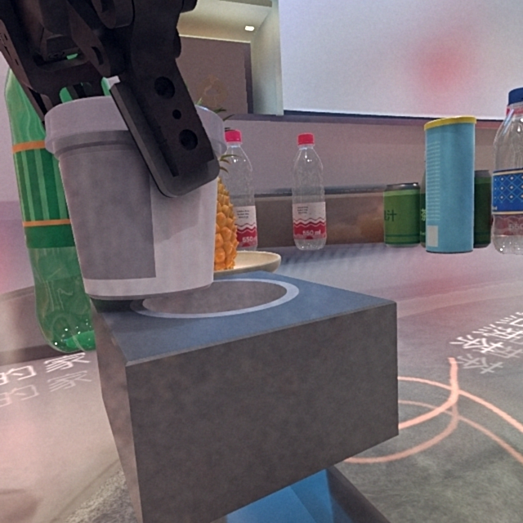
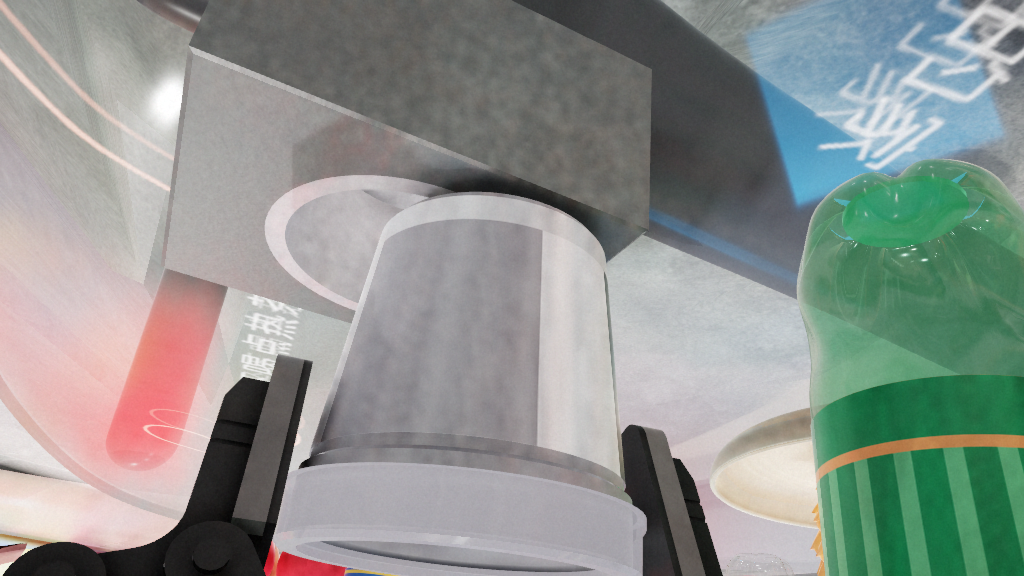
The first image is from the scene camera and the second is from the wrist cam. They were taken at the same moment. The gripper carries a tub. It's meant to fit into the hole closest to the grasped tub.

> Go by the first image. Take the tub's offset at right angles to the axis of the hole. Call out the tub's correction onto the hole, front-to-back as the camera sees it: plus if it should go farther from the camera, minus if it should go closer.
-7.5 mm
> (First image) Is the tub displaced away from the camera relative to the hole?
Yes
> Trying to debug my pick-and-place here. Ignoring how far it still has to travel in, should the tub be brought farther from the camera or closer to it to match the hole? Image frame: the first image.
Closer
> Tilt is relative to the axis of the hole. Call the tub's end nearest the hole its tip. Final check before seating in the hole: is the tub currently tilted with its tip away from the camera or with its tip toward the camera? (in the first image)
It is tilted with its tip 3° toward the camera.
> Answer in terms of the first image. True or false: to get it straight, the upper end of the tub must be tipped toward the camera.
True
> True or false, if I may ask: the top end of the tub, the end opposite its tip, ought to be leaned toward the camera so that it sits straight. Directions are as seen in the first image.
True
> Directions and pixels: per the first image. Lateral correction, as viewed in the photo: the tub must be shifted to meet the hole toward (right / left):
Right
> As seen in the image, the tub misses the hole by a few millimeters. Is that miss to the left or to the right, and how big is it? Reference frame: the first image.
To the left, 26.3 mm
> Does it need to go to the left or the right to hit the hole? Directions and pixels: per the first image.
right
